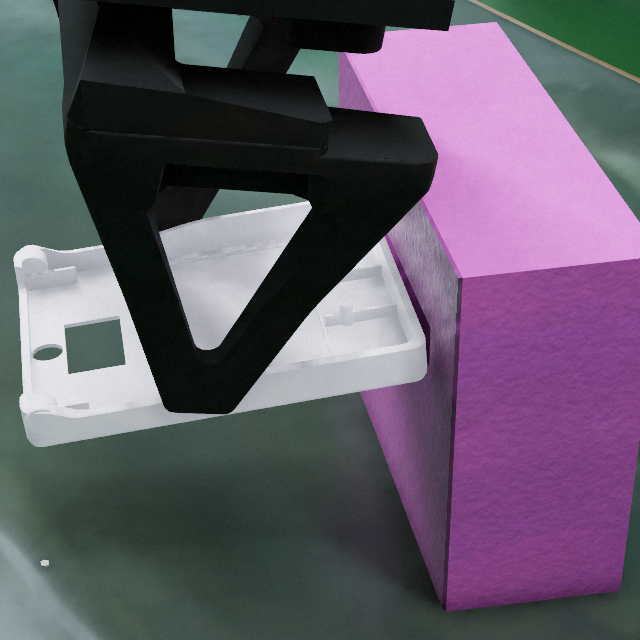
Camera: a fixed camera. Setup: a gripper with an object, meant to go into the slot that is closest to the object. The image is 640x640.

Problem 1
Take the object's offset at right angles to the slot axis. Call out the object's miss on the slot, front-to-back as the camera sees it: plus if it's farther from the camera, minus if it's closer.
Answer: -6.2 mm
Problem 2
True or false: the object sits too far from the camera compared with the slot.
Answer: False
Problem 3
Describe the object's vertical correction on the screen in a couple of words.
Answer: Move it up
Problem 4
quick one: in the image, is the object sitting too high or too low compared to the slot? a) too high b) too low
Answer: b
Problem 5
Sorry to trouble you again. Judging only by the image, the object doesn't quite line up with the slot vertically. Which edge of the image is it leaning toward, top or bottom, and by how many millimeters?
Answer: Bottom, 3.0 mm
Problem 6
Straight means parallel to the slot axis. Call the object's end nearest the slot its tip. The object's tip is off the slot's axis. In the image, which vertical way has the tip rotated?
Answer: Up
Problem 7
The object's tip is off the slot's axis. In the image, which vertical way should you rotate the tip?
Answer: Down
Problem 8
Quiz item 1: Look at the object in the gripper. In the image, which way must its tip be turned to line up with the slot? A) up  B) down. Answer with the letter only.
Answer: B
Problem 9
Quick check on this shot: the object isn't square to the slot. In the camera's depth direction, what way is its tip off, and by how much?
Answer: Toward the camera, 3°
